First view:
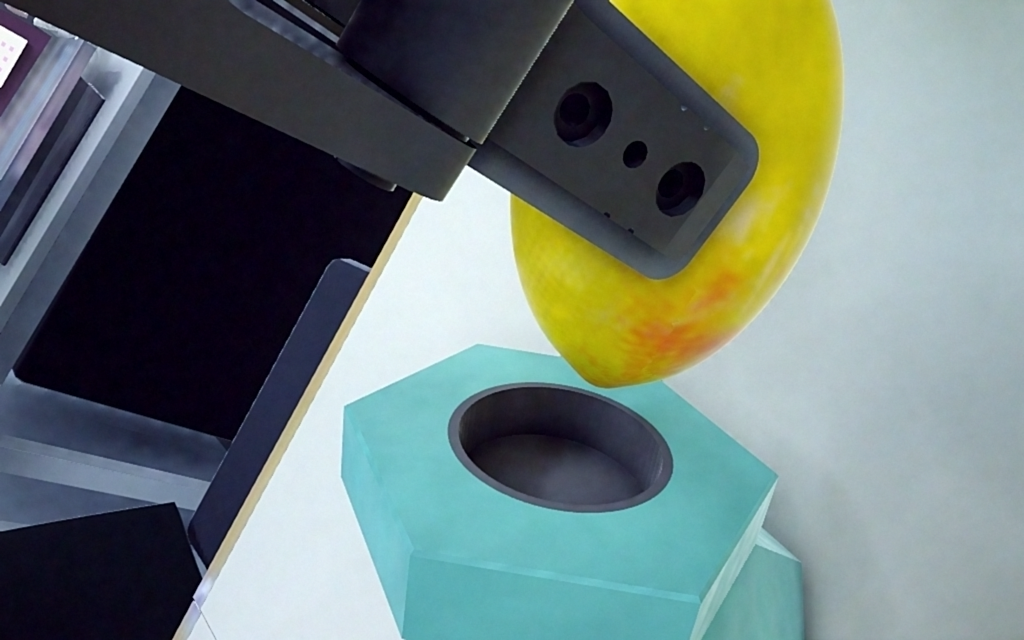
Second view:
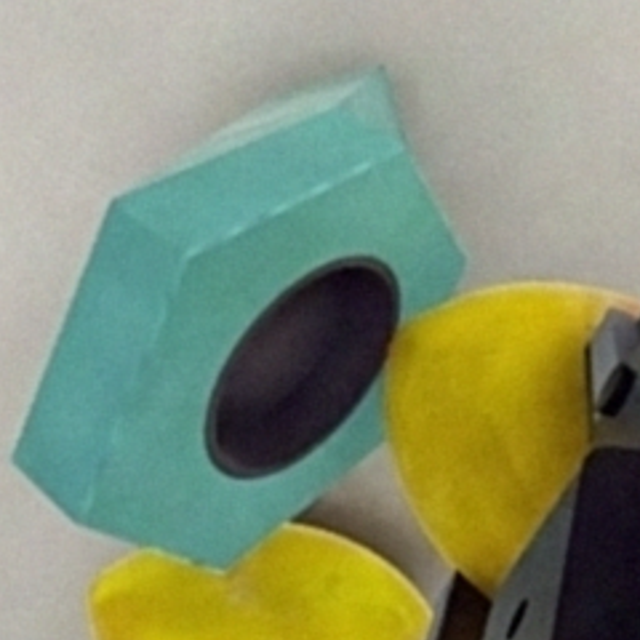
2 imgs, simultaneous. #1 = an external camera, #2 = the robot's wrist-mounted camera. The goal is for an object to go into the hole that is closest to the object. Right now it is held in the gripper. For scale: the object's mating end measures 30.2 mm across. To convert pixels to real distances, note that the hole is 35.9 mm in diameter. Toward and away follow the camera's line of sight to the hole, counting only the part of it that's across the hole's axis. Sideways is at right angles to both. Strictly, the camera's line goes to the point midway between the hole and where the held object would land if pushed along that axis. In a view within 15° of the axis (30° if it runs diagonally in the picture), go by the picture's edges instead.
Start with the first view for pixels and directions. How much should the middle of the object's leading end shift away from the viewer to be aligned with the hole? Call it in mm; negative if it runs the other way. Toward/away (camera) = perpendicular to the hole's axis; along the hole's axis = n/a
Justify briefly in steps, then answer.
The first view: leading end at (597, 384), hole at (560, 437)
The second view: leading end at (398, 333), hole at (312, 367)
Let g be the gap along the axis, d the offset away from the first view's camera, and s the offset to the right in the first view
s ≈ 4.7 mm
In the first view it looks 11.1 mm out along the axis: 0.85 g + 0.53 d - 0.01 s = 11.1
In the second view it looks -12.3 mm across the axis (down is positive): -0.99 d + 0.16 s = -12.3
Solving: g = 4.9 mm, d = 13.2 mm
Final answer: -13.2
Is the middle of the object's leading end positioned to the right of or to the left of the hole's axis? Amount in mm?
Right, 4.7 mm
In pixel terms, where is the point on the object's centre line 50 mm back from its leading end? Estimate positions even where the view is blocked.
(684, 116)
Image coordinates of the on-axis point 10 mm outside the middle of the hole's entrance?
(569, 387)
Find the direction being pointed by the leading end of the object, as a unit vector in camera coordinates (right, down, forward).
[-0.23, 0.89, 0.39]
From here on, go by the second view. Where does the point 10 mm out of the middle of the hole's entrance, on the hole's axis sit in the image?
(358, 400)
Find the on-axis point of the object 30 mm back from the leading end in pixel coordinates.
(546, 432)
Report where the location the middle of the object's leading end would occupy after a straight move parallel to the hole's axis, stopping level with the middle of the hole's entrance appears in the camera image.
(376, 319)
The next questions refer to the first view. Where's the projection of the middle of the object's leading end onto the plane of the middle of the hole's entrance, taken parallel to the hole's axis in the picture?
(592, 407)
